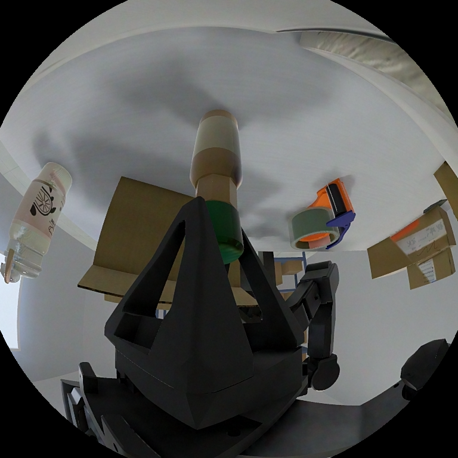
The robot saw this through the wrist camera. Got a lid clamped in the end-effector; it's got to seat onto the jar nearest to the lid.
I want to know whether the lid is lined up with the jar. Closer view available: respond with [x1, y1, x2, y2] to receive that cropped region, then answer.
[170, 160, 270, 260]
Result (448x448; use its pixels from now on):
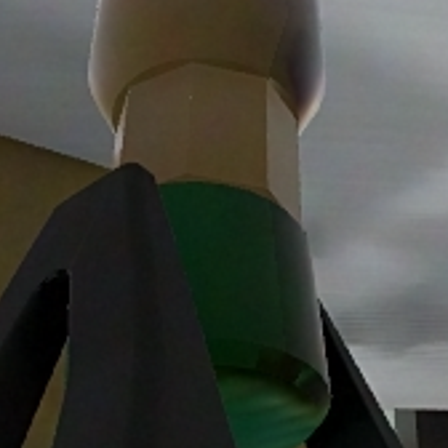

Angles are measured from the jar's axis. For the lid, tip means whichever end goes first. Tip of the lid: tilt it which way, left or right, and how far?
3° to the right

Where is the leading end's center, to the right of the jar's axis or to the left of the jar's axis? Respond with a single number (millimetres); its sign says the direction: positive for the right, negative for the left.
-1

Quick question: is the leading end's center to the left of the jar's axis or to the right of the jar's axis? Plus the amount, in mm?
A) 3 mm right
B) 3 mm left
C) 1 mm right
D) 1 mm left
D

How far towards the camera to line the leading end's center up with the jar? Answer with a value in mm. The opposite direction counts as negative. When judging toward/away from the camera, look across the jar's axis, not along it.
0

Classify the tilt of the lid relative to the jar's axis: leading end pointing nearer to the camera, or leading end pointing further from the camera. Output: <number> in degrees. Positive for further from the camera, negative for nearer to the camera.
+8

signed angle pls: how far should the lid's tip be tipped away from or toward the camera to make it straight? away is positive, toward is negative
-8°
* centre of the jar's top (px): (200, 234)
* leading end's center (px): (192, 266)
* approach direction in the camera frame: [0.00, -0.90, 0.44]
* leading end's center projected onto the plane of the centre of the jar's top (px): (194, 232)
